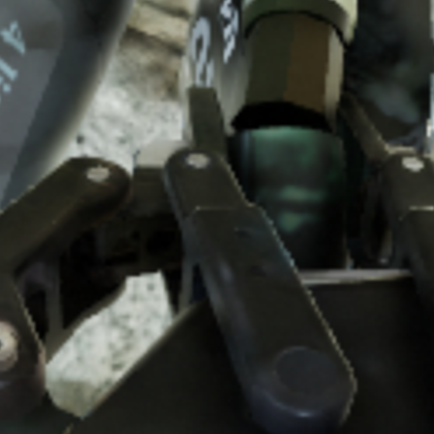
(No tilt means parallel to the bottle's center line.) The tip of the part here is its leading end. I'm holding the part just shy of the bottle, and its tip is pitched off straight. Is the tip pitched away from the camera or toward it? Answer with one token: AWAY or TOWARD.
TOWARD

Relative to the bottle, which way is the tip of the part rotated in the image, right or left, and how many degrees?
Left, 10 degrees
